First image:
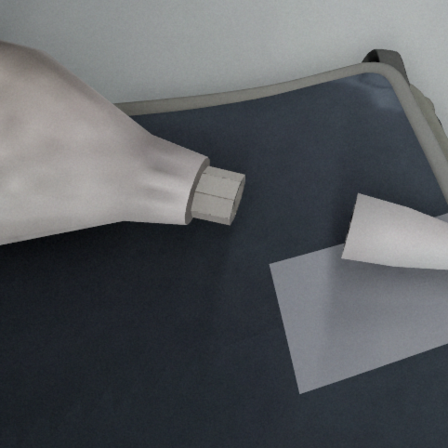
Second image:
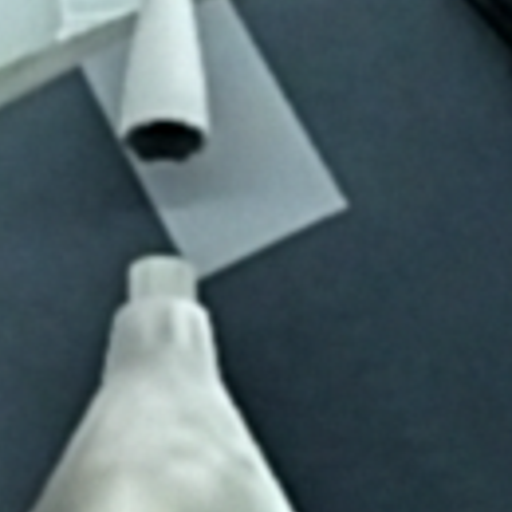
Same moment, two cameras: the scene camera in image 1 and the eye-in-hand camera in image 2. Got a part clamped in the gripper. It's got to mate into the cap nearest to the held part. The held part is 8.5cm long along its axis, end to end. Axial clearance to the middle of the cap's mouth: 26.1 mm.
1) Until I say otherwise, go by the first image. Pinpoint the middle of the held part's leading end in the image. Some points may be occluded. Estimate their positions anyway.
(237, 199)
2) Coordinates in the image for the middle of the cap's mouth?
(349, 225)
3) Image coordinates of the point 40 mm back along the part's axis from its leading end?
(45, 156)
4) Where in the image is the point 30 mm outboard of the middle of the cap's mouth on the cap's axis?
(219, 196)
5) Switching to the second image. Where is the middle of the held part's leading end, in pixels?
(161, 272)
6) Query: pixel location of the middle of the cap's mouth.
(164, 141)
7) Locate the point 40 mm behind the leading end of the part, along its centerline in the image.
(161, 491)
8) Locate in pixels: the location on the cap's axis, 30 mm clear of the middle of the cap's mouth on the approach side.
(163, 292)
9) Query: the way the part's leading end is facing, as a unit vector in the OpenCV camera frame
[0.03, -0.90, 0.43]
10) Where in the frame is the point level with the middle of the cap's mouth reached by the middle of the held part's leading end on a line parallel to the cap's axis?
(163, 141)
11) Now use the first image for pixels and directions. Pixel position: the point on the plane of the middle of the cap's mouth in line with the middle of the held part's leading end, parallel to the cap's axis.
(349, 224)
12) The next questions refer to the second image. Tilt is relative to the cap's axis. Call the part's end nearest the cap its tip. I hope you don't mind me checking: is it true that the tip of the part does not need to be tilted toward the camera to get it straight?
No
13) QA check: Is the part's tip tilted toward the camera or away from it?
The tip is tilted 2° away from the camera.
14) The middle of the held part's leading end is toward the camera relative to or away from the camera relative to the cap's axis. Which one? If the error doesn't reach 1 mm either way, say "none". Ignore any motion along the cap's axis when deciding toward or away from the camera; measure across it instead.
none
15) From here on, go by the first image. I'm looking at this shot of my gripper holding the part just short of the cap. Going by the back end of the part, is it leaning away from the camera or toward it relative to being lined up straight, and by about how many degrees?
Toward the camera, 2°
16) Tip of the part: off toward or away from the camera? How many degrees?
Away, 2°
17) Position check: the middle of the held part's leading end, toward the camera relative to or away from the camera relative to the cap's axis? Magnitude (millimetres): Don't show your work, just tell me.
away, 0.1 mm
